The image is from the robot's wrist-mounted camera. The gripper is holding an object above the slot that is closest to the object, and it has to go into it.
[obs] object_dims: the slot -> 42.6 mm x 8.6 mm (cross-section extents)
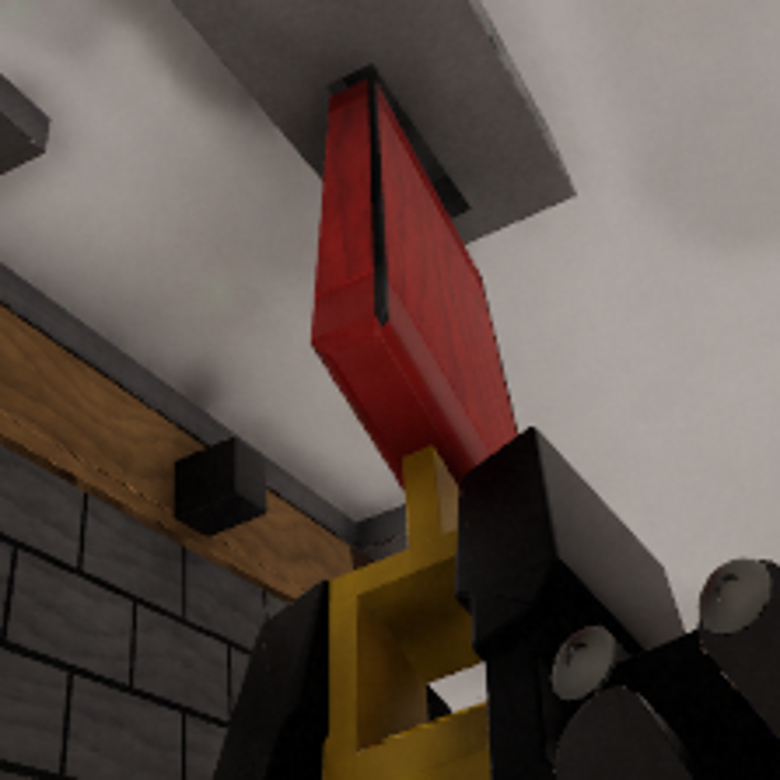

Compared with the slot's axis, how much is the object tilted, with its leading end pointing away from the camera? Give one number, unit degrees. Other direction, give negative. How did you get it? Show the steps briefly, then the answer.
If it were straight, the object would be seen about 48° from end-on
It's seen about 26° from end-on
Its back end leans 48 - 26 = 22° towards the camera, so its leading end points away from the camera
=> 22

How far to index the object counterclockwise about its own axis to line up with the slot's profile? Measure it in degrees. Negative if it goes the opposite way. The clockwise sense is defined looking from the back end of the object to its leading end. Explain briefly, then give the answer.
Across its leading end, its midline runs from [387, 198] to [429, 178]
Matched to the slot, that would run from [387, 199] to [429, 178]
So it's rolled about 1° clockwise
=> 1

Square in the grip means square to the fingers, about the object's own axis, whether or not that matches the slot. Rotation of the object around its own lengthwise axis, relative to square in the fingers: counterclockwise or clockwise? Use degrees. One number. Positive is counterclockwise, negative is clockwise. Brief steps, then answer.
Across its leading end, its midline runs from [387, 198] to [429, 178]
Square in the fingers, that would run from [390, 203] to [426, 174]
So it's rolled about 15° clockwise
=> -15

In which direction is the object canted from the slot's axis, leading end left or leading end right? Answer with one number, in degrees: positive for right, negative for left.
3

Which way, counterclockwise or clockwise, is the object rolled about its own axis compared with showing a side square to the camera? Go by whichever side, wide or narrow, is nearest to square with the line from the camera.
Counterclockwise
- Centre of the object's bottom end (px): [408, 188]
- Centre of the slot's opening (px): [403, 152]
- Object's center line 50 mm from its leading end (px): [430, 377]
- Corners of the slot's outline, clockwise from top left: [324, 86], [371, 63], [471, 209], [431, 227]
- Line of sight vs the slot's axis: 46 degrees
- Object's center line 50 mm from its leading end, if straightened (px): [477, 473]
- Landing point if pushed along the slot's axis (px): [399, 152]
